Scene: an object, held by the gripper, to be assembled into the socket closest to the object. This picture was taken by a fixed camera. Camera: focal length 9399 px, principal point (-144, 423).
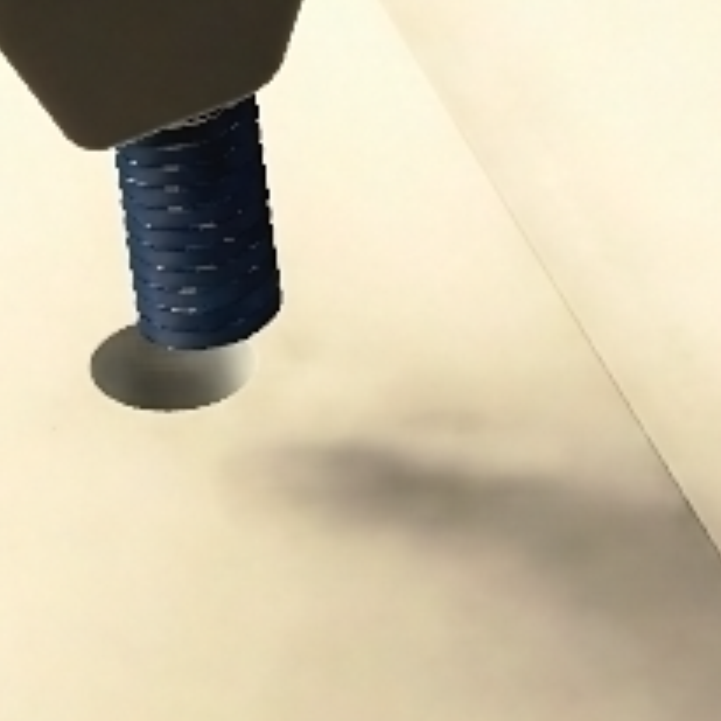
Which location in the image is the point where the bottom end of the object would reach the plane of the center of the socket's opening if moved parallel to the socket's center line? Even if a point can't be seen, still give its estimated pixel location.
(218, 444)
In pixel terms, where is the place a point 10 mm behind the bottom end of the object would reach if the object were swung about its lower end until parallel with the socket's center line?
(200, 160)
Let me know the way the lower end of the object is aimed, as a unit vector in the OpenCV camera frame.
[0.13, 0.83, 0.54]
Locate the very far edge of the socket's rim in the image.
(170, 315)
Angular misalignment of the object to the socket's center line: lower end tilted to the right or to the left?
right
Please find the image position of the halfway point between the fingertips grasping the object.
(205, 28)
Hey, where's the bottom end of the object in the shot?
(210, 312)
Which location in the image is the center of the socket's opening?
(173, 362)
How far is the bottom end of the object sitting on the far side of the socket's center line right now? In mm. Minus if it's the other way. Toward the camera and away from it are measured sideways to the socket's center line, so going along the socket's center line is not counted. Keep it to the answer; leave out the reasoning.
-8.4
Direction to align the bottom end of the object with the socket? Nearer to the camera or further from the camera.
further
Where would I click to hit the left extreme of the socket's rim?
(90, 367)
